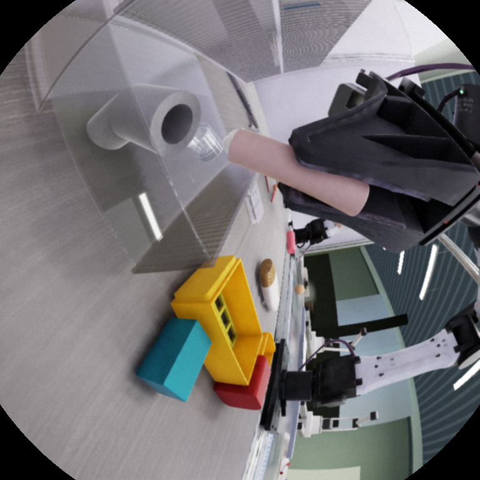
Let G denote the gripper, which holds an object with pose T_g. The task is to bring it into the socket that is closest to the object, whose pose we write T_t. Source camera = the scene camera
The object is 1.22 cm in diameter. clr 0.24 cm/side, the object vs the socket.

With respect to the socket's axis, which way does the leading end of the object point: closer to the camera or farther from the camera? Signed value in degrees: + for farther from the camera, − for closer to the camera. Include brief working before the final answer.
If it were straight, the object would be seen about 66° from end-on
It's seen about 72° from end-on
Its rear end leans 72 - 66 = 6° farther from the camera, so its leading end points closer to the camera
=> -6

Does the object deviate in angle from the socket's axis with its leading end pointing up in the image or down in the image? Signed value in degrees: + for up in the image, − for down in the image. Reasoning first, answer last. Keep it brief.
Leading end at (236, 145)
30 mm back along its center line: (322, 180)
If it were straight, that would be at (319, 188)
The difference has a component of 8.5 px up in the image
At about 3.17 px/mm, that's 8.5 / 3.17 = 2.7 mm
Its rear end leans asin(2.7 / 30) = 5° that way, so its leading end points down in the image
=> -5

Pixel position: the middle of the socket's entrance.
(177, 124)

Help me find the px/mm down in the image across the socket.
2.5

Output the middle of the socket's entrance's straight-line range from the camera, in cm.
8.3 cm

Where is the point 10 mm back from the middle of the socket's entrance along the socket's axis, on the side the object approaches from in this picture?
(196, 131)

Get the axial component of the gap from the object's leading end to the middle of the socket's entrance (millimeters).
27.0

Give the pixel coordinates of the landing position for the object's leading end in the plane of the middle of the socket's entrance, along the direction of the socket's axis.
(178, 123)
